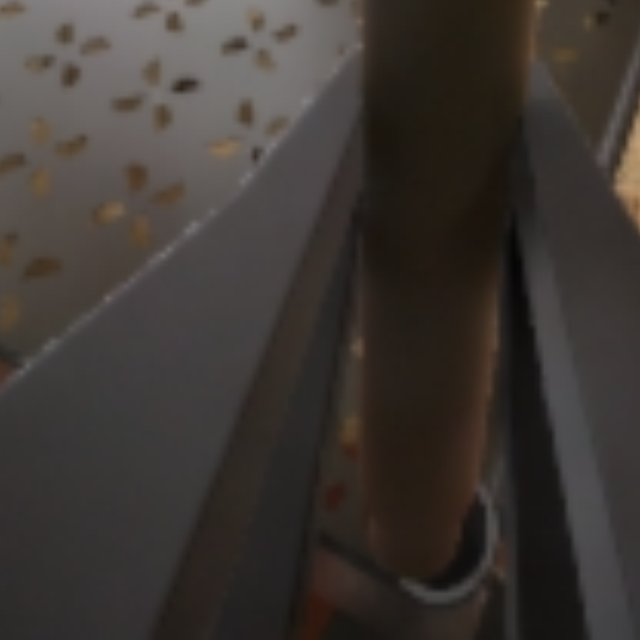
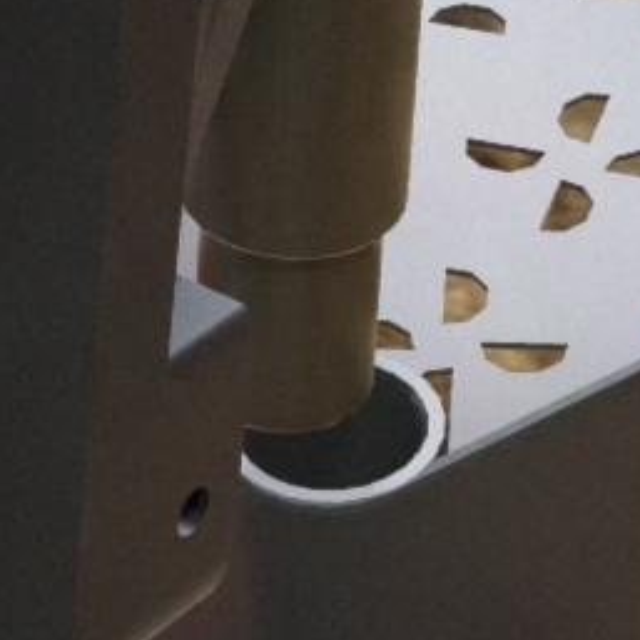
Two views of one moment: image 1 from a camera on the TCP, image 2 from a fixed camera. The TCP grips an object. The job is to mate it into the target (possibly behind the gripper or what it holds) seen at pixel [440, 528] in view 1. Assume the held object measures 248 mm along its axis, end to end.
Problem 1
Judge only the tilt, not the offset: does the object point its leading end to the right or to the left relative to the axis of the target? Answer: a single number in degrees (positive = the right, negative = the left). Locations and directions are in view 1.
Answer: -1
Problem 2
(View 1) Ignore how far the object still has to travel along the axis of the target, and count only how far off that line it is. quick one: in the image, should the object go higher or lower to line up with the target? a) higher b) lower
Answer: a
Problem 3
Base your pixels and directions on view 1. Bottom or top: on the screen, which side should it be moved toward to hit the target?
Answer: top
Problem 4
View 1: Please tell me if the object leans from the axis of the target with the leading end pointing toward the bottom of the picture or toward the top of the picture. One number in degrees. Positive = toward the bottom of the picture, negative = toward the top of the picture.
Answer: 6
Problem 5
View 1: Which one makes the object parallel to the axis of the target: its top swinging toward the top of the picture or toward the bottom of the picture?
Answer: down
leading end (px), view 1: (415, 527)
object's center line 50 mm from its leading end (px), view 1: (426, 338)
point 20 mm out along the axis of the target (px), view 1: (443, 479)
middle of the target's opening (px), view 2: (332, 424)
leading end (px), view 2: (283, 381)
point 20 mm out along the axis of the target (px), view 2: (325, 219)
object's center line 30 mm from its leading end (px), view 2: (300, 44)
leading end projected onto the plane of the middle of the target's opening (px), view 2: (284, 413)
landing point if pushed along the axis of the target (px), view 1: (414, 534)
